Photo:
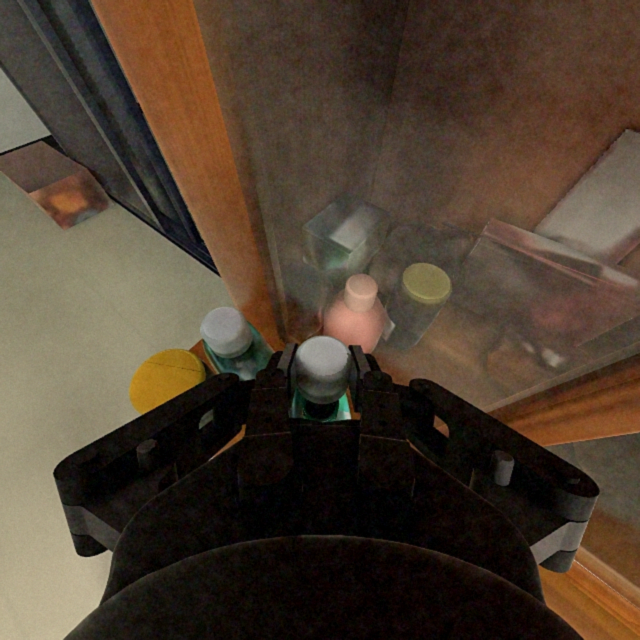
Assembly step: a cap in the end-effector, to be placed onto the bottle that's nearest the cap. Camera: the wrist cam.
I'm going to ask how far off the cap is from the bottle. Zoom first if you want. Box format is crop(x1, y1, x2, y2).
crop(250, 320, 360, 430)
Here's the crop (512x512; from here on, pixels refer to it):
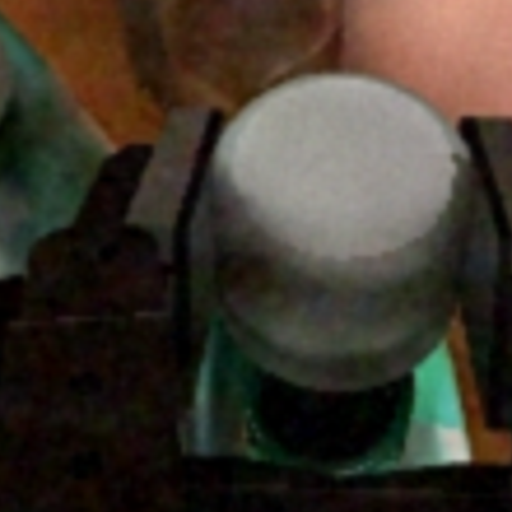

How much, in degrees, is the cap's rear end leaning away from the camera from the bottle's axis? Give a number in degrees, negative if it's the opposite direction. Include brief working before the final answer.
If it were straight, the cap would be seen about 18° from end-on
It's seen about 32° from end-on
Its rear end leans 32 - 18 = 14° farther from the camera, so its bottom points closer to the camera
Answer: +14

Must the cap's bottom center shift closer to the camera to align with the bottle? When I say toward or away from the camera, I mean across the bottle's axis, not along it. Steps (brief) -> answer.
Bottom at [337, 277], bottle at [328, 387]
Gap along the axis ≈ 6.5 mm
Pushed straight on, it lands at [336, 293]
Its miss has a component of 94.0 px farther from the camera
Scale that way ≈ 7.74 px/mm
Offset = 94.0 / 7.74 = 12.1 mm
Answer: Yes
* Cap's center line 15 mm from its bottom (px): [341, 209]
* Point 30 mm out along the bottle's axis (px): [332, 316]
